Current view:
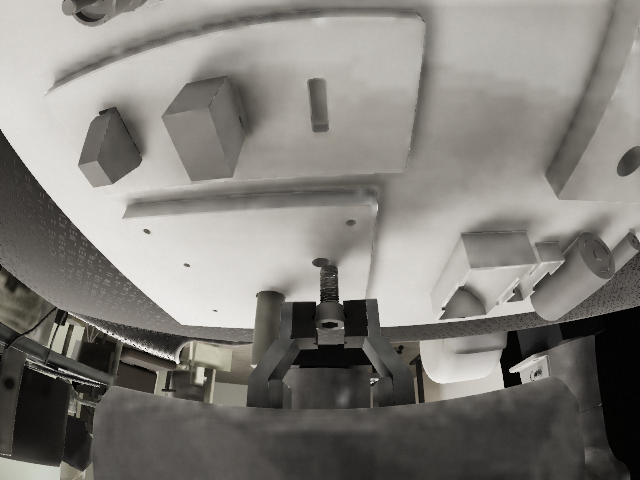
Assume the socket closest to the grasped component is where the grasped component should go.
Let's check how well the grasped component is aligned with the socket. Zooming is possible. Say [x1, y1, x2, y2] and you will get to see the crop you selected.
[270, 230, 370, 330]
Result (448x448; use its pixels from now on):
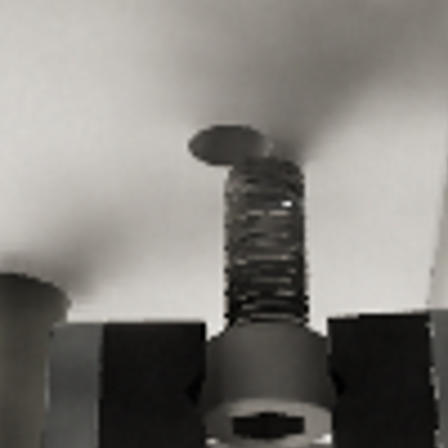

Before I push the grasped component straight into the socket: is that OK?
Not yet. Swing the grasped component's tail end 3 degrees away from the camera, pivoting on its leading end. Shift the grasped component 3.6 mm left and 1.8 mm towards the camera. Then slide it straight in.

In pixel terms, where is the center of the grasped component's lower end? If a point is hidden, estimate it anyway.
[264, 176]

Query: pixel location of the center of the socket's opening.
[229, 147]

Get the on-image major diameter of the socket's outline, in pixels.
81

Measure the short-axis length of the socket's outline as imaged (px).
42

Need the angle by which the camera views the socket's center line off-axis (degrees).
59

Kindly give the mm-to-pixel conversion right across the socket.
9.6

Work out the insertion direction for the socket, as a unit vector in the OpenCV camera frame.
[0.01, -0.81, 0.58]

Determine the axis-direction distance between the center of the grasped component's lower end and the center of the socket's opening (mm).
2.4
